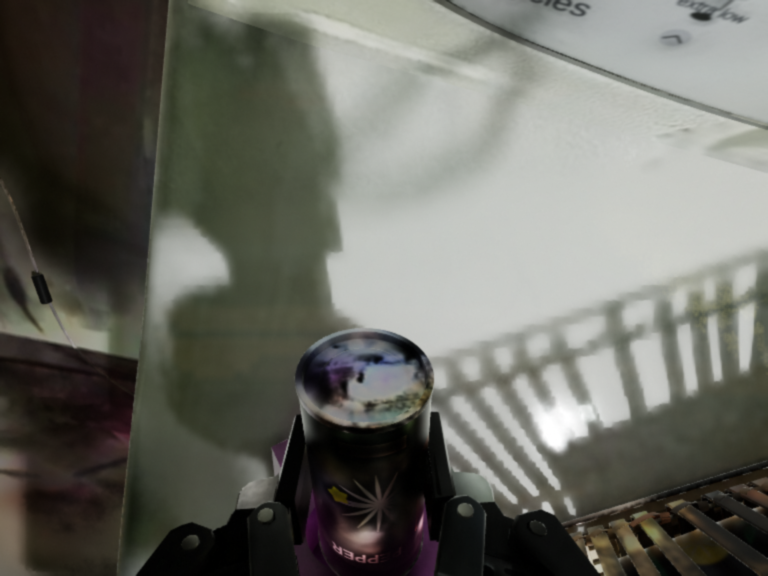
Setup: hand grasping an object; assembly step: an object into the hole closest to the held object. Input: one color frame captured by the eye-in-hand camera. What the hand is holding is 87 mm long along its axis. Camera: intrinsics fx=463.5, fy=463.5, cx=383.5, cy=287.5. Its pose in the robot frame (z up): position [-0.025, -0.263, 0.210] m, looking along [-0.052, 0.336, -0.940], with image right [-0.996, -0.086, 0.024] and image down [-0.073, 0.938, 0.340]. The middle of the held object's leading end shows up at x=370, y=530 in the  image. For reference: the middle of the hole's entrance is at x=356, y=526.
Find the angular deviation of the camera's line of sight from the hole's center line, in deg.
43°

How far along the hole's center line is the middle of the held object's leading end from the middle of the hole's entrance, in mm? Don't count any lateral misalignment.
5.3 mm

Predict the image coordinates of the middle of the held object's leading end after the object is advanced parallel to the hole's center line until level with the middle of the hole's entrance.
x=371, y=540

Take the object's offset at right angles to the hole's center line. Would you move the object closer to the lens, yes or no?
No

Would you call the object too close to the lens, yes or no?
Yes

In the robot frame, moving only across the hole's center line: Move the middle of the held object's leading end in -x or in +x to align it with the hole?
+x

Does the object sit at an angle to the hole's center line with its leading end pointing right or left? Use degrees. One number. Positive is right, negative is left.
1

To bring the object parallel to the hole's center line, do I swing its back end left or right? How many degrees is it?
Right, 1°

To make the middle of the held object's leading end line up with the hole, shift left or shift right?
Left

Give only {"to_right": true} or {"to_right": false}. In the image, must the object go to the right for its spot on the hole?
{"to_right": false}

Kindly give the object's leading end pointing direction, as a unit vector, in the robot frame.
[-0.10, 0.97, -0.23]

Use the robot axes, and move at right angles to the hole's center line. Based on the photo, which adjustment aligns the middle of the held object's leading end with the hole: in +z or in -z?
-z

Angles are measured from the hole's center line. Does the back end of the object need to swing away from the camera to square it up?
Yes

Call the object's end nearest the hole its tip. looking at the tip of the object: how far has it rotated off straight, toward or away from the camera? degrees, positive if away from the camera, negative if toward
+14°

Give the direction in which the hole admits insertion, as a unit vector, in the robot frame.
[-0.09, 1.00, 0.00]
